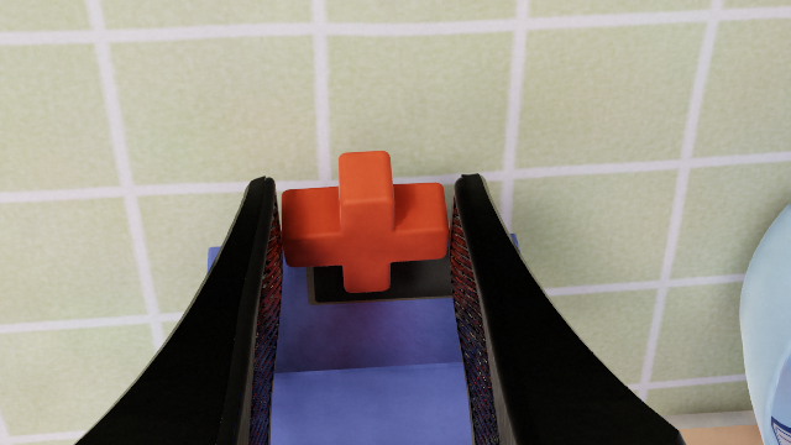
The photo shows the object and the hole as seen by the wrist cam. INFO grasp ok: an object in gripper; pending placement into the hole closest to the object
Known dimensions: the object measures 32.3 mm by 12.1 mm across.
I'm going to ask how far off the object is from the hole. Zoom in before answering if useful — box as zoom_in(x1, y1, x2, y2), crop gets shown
zoom_in(200, 10, 580, 390)
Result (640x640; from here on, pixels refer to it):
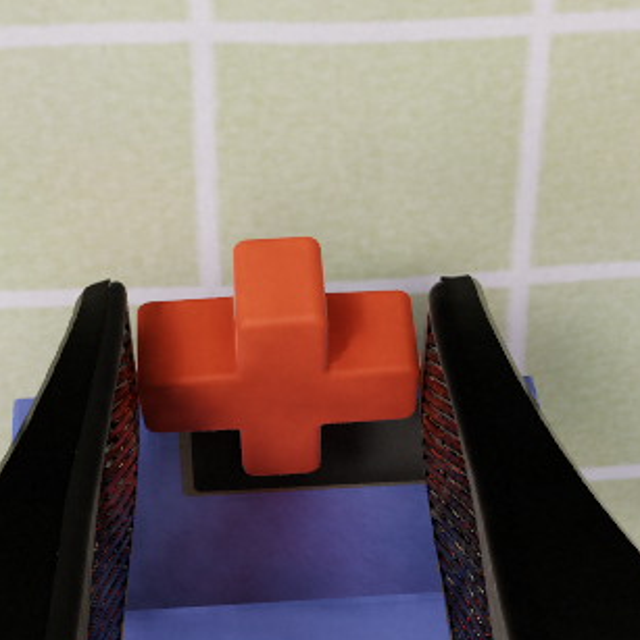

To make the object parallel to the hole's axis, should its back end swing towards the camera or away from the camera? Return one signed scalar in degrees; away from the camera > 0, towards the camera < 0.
8

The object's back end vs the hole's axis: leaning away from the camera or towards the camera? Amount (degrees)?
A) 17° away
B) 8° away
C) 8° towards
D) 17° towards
C

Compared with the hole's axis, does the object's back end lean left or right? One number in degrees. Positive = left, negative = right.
1

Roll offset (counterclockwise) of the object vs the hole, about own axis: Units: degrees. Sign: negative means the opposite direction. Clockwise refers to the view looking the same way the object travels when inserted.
-1

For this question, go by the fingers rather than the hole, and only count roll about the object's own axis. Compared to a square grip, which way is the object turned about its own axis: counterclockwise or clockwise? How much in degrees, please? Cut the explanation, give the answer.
counterclockwise, 2°
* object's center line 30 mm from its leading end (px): [279, 294]
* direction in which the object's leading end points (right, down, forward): [-0.03, 0.57, 0.82]
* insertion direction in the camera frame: [-0.05, 0.68, 0.73]
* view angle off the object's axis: 32°
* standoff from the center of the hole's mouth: 1.4 mm
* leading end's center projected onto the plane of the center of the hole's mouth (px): [278, 443]
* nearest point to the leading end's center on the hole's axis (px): [322, 438]
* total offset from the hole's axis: 5.5 mm
